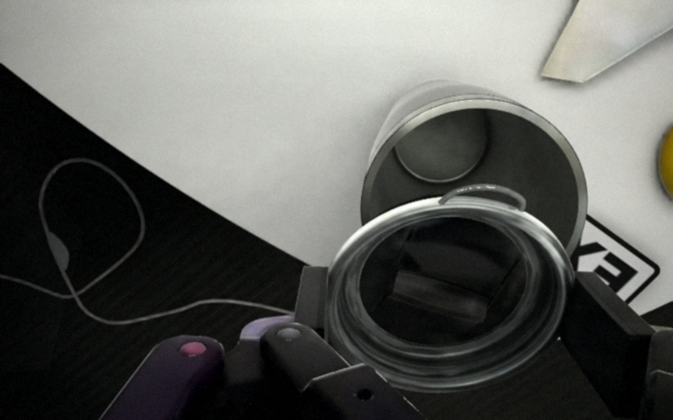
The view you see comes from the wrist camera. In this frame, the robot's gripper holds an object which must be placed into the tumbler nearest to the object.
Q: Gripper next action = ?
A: Swing the object's back end 16° toward the camera, pivoting on its leading end. Move the object 14.8 mm right and 13.2 mm toward the camera. Then push it straight in.
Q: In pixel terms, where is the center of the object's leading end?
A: (441, 282)
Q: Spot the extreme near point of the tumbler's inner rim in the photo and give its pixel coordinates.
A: (444, 112)
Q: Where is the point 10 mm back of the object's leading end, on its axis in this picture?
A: (446, 305)
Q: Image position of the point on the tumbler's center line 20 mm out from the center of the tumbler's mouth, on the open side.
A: (480, 232)
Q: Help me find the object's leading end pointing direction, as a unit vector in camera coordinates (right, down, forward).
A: [0.02, -0.54, 0.84]
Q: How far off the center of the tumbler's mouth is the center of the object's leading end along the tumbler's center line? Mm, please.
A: 17.9 mm
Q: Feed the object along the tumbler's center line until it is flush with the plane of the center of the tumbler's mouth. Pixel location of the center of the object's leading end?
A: (437, 259)
